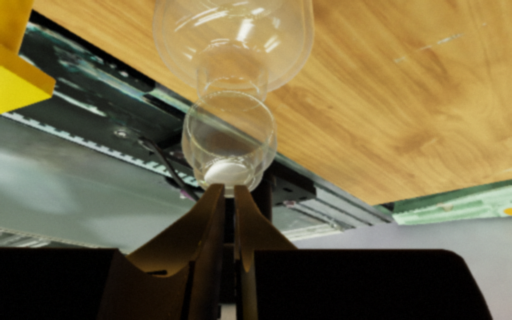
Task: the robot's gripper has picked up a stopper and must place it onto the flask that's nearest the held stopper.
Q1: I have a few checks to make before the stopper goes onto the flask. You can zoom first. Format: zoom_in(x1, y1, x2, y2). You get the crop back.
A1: zoom_in(110, 50, 310, 250)
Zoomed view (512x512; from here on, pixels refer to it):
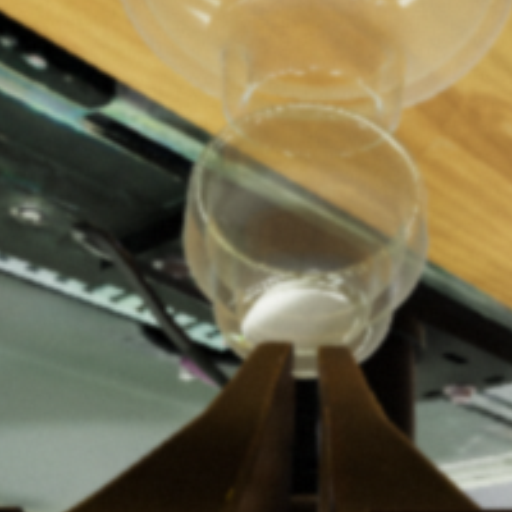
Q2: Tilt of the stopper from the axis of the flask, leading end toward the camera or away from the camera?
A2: Away
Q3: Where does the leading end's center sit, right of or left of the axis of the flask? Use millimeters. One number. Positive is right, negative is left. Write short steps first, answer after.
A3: Leading end at [308, 198], flask at [312, 118]
Gap along the axis ≈ 15.1 mm
Pushed straight on, it lands at [311, 120]
Its miss has a component of 0.8 px left
Scale that way ≈ 5.87 px/mm
Offset = 0.8 / 5.87 = 0.1 mm
Final answer: -0.1
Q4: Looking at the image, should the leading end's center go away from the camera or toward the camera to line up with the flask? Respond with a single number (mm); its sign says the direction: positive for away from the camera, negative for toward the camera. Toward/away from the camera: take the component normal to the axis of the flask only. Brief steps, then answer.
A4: Leading end at [308, 198], flask at [312, 118]
Gap along the axis ≈ 15.1 mm
Pushed straight on, it lands at [311, 120]
Its miss has a component of 2.5 px away from the camera
Scale that way ≈ 3.23 px/mm
Offset = 2.5 / 3.23 = 0.8 mm
Final answer: -0.8
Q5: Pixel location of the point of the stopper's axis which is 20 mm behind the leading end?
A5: [304, 281]
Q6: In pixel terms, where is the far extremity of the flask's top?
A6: [310, 162]
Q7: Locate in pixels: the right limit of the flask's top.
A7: [398, 122]
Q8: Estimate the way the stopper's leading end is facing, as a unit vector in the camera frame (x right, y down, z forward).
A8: [-0.02, -0.69, 0.72]
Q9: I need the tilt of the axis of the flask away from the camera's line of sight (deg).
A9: 57
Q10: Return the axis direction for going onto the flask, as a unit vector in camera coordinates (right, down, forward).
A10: [0.01, -0.91, 0.41]
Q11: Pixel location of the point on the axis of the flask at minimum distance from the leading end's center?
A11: [309, 196]
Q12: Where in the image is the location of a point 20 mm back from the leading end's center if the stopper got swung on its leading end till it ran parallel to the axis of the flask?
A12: [304, 310]
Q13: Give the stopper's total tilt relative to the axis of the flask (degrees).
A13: 22
